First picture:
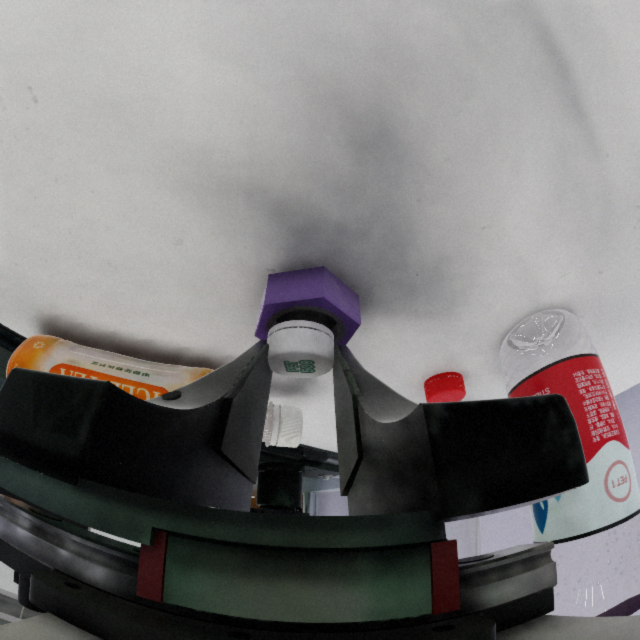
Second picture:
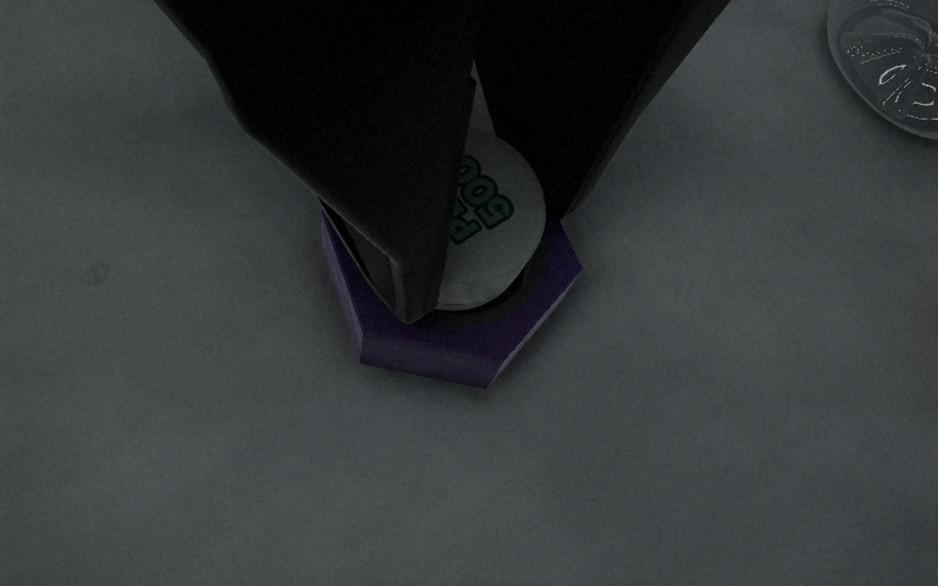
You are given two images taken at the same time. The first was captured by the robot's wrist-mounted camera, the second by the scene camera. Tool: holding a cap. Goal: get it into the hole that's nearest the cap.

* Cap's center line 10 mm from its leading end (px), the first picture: x=299, y=357
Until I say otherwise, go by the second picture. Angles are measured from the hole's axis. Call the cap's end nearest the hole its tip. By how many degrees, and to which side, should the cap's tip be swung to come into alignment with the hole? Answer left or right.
5 degrees, right
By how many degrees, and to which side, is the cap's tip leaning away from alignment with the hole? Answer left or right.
5 degrees, left
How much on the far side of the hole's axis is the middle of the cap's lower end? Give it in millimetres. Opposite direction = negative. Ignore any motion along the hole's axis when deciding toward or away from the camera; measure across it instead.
-1.4
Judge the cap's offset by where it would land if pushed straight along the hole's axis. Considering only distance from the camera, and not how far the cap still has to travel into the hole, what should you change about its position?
Move it farther from the camera
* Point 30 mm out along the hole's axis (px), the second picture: x=481, y=148
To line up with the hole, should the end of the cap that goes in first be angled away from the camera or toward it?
toward
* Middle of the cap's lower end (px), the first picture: x=300, y=337
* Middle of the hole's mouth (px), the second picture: x=454, y=238
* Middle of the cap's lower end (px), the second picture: x=447, y=233
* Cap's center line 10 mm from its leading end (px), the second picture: x=458, y=210
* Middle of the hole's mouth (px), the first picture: x=305, y=331
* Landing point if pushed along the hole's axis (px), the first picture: x=301, y=330
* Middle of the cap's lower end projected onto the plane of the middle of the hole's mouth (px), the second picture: x=444, y=242
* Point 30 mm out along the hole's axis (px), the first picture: x=303, y=390
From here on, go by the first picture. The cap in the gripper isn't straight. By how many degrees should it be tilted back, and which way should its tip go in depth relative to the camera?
6°, tip away from the camera
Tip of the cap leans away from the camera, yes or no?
No
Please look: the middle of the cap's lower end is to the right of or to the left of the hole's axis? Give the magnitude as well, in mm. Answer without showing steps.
Left, 2.1 mm
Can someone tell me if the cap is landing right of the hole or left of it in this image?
It's landing left of it.
